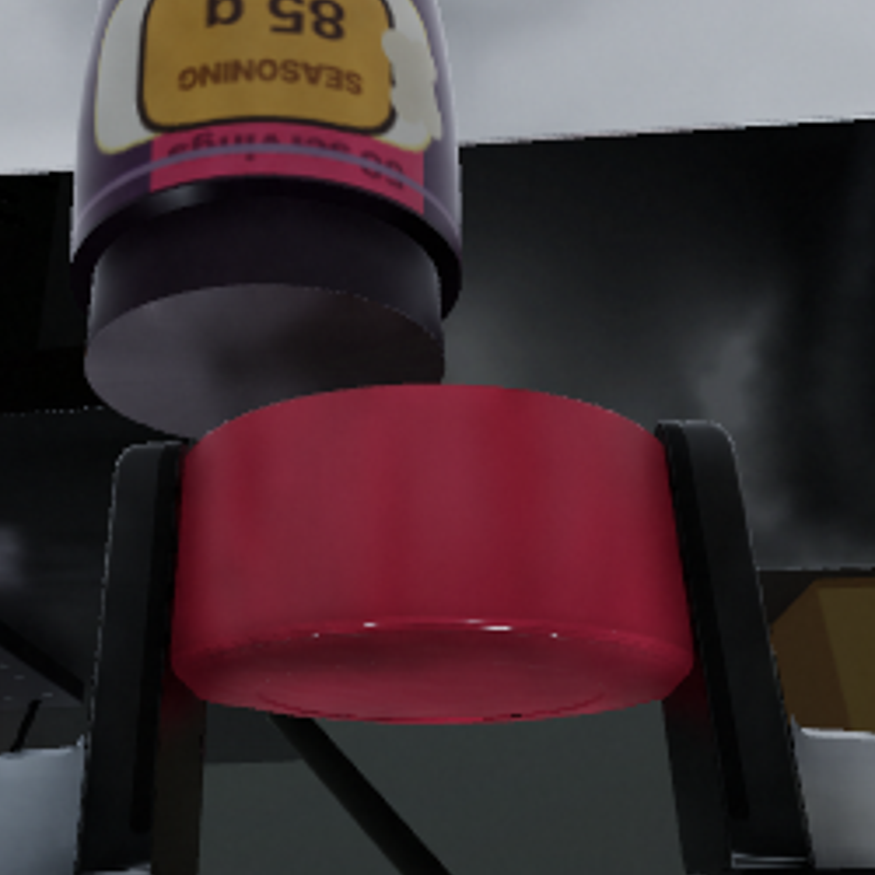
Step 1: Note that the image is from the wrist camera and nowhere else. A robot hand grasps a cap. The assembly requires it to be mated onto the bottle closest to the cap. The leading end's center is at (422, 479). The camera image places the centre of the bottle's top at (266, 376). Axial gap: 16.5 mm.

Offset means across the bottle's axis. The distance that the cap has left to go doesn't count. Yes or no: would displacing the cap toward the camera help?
No

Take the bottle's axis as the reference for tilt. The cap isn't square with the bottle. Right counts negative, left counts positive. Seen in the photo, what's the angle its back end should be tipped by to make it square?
-2°

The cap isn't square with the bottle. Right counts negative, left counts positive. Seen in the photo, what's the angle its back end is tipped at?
2°

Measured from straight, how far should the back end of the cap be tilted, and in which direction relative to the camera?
2°, toward the camera

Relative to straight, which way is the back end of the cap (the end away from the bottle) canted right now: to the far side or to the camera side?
Far side

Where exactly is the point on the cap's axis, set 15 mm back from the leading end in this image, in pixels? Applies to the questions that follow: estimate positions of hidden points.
(427, 628)

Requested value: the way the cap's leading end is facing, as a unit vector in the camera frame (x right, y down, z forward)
[0.01, -0.86, 0.51]

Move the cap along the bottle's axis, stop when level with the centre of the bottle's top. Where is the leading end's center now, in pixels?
(413, 338)
